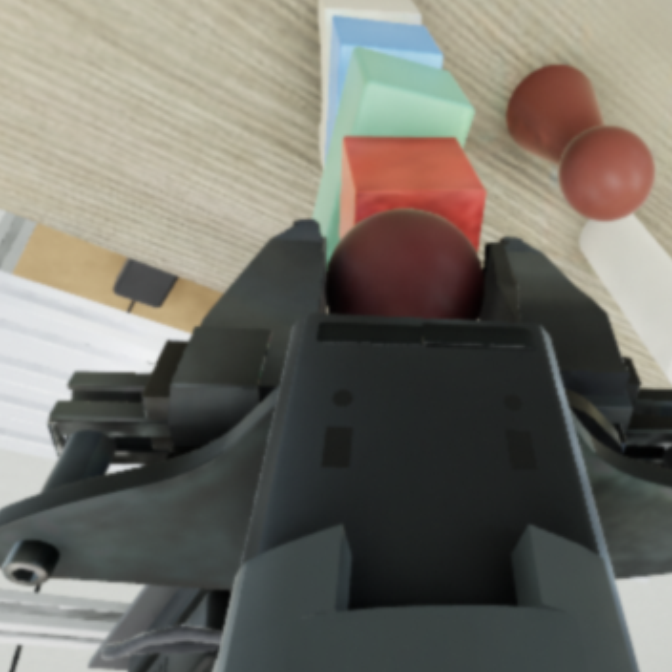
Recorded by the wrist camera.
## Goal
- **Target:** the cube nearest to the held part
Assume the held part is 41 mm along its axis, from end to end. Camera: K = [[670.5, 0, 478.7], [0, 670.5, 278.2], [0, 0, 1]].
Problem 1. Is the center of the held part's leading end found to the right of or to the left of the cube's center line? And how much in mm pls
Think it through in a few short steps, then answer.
Leading end at (406, 263), cube at (418, 249)
Gap along the axis ≈ 5.2 mm
Pushed straight on, it lands at (402, 250)
Its miss has a component of 15.7 px to the left
Scale that way ≈ 4.44 px/mm
Offset = 15.7 / 4.44 = 3.5 mm
Answer: 3.5 mm left

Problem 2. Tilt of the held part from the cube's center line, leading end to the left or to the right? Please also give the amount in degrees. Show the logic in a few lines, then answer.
Leading end at (406, 263)
10 mm back along its center line: (405, 291)
If it were straight, that would be at (414, 290)
The difference has a component of 8.7 px to the left
At about 4.84 px/mm, that's 8.7 / 4.84 = 1.8 mm
Its back end leans asin(1.8 / 10) = 10° that way, so its leading end points to the right
Answer: 10° right

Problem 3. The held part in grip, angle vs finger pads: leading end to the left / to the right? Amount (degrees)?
1° right

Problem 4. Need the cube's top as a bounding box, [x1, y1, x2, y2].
[349, 189, 491, 304]

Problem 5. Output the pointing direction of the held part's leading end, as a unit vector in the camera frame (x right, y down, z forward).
[-0.07, -0.59, 0.80]

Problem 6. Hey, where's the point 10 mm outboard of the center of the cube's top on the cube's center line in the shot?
(427, 274)
